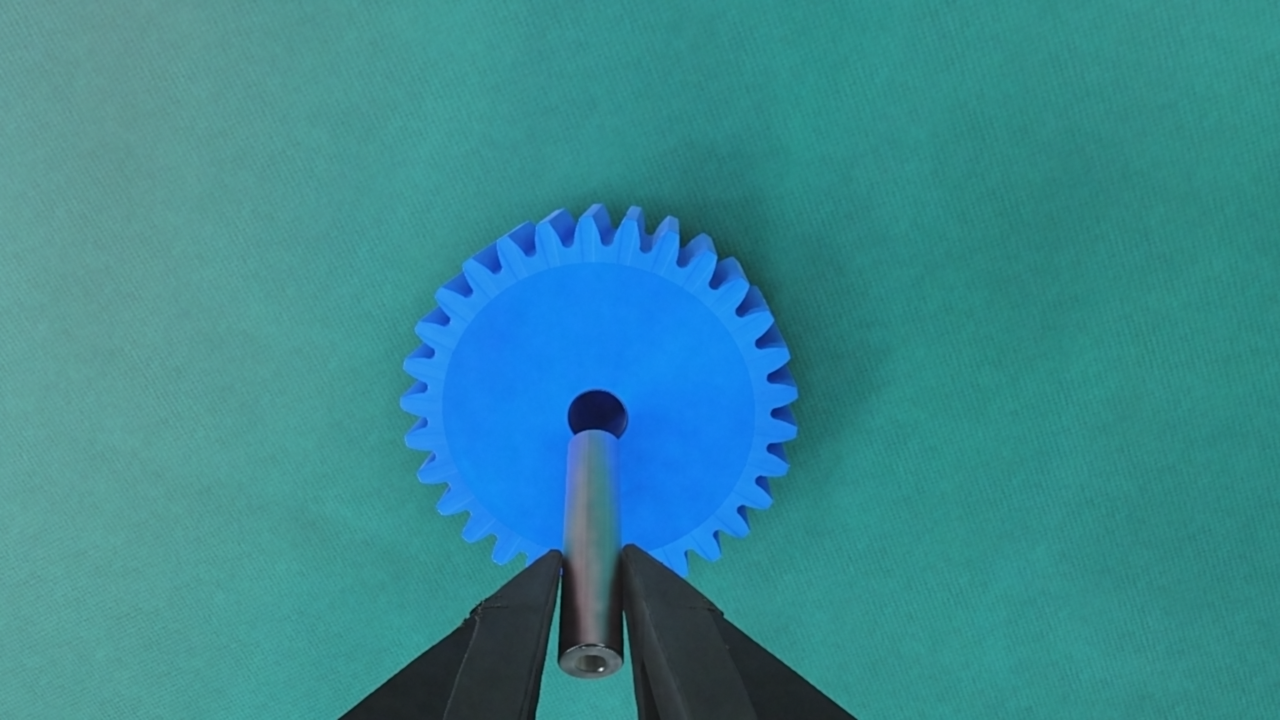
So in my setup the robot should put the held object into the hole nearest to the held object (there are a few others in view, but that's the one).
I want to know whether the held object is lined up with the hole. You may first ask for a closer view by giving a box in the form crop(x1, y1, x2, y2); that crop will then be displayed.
crop(470, 370, 730, 630)
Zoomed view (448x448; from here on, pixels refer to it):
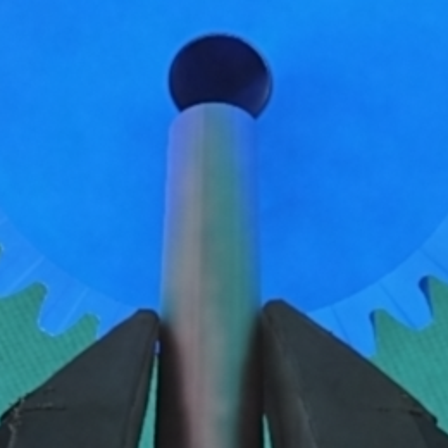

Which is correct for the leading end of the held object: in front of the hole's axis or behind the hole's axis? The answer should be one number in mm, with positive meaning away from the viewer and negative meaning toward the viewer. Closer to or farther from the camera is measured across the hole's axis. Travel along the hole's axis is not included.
2.1

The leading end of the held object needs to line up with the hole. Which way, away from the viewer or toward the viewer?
toward
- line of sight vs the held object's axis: 47 degrees
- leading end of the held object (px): [214, 132]
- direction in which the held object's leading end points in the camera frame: [-0.03, -0.65, 0.76]
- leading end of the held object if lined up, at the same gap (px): [211, 116]

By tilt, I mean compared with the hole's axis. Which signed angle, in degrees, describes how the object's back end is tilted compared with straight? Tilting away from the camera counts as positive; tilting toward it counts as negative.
+23°

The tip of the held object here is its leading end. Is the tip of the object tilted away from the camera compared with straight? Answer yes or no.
no
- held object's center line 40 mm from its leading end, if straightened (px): [179, 276]
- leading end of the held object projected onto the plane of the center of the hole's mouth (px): [222, 98]

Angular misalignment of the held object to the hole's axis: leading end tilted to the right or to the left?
left

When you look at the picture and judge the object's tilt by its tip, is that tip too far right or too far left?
The tip is too far left.
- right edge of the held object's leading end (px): [258, 138]
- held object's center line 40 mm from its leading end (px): [209, 394]
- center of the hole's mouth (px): [220, 82]
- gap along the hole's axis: 12.9 mm
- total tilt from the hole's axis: 25 degrees
